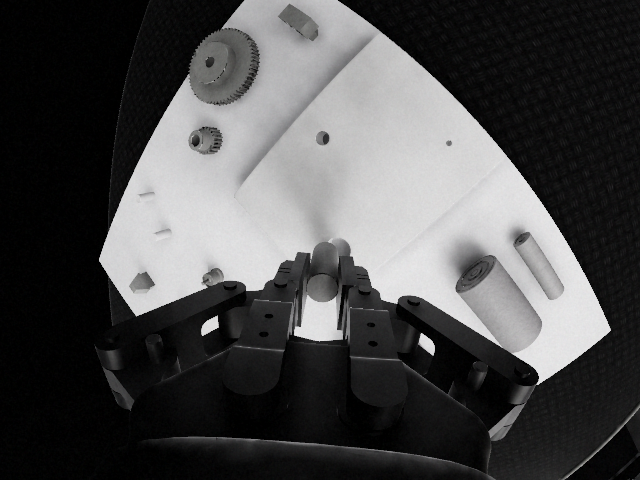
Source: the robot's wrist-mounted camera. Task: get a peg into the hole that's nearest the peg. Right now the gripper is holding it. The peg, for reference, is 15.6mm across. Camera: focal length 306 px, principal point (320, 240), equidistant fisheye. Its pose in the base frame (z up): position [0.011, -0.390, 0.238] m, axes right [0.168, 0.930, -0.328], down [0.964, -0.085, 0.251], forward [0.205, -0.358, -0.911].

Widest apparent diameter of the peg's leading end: 25 px
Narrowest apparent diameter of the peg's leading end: 24 px
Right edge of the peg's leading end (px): (338, 253)
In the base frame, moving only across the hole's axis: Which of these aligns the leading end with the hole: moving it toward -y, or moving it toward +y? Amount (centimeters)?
+y, 0.48 cm
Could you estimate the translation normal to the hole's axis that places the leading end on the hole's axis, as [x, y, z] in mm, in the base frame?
[1.4, 4.8, 0.0]
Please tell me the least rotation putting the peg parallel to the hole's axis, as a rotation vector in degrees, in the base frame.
[16, -5, 0]
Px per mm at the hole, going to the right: 1.5
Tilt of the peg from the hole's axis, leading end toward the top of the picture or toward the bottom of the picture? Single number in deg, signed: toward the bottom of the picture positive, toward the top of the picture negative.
-2
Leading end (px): (325, 253)
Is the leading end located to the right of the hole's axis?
No
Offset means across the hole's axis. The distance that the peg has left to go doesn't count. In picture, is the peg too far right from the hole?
No
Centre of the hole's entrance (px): (337, 250)
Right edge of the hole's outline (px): (350, 251)
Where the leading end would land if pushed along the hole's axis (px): (330, 248)
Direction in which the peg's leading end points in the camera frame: [0.05, -0.29, 0.96]
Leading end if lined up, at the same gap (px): (333, 255)
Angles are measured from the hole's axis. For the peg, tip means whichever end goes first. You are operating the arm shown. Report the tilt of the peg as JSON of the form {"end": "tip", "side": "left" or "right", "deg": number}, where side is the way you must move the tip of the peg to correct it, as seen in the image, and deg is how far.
{"end": "tip", "side": "right", "deg": 16}
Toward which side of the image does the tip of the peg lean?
Left
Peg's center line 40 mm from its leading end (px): (322, 280)
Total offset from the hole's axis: 0.50 cm
